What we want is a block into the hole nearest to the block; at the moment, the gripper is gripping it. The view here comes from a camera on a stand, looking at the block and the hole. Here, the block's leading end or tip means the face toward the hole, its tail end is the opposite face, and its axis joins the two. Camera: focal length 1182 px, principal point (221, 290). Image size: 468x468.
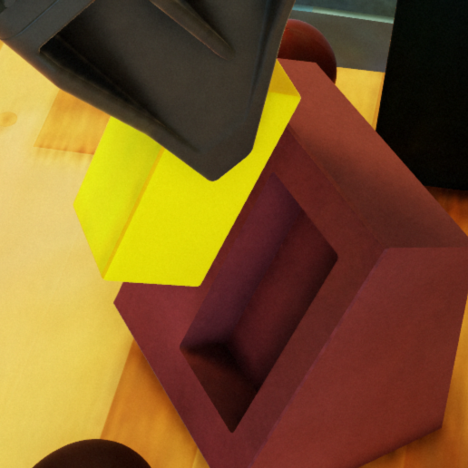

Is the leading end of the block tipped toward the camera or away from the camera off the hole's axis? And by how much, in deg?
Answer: Toward, 5.7°
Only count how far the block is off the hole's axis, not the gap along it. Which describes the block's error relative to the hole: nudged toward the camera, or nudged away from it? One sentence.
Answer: It's nudged toward the camera.
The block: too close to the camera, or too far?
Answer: Too close
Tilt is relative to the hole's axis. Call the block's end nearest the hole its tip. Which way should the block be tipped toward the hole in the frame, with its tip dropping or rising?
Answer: rising
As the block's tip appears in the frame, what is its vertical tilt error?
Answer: Tip tilted down
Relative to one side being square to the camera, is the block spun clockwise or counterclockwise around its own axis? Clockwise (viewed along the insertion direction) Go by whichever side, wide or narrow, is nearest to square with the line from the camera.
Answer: Clockwise
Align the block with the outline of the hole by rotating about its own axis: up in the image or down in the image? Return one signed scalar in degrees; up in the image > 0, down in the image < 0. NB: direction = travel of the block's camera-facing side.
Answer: 1.4
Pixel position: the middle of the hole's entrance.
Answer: (251, 306)
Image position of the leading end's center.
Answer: (228, 161)
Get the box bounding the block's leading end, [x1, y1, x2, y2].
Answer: [165, 26, 304, 288]
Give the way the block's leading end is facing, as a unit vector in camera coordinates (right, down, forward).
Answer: [0.85, 0.05, 0.52]
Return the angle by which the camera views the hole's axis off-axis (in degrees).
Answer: 51.6°
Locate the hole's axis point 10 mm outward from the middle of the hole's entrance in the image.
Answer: (221, 307)
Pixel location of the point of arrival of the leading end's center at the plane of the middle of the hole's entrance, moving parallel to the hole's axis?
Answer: (272, 163)
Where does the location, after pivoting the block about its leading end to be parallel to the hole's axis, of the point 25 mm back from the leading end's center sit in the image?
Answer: (143, 157)
